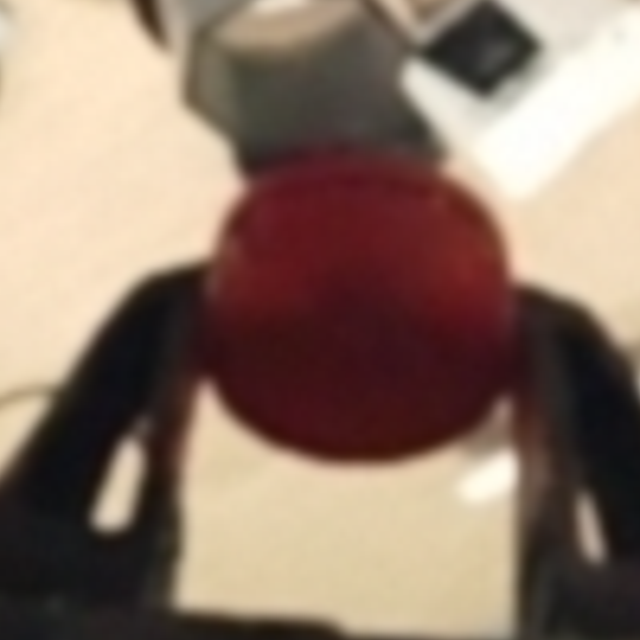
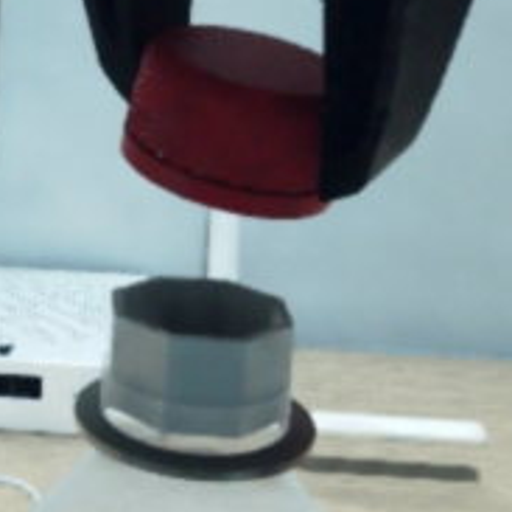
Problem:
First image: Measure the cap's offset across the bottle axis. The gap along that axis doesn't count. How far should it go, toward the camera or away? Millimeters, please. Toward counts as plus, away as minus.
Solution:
+11.8 mm

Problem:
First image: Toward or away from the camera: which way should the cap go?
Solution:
Toward the camera

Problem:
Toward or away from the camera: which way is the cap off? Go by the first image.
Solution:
Away from the camera

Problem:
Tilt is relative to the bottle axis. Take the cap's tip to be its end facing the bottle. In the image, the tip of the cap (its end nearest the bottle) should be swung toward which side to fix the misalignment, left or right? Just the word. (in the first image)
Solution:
left

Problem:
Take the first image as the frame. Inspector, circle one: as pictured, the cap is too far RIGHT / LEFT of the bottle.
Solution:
Right

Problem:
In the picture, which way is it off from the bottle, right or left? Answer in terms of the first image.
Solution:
right

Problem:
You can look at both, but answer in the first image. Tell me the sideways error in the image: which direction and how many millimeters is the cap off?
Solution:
Right, 2.0 mm

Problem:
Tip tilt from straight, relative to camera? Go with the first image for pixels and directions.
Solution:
3.6° away from the camera.
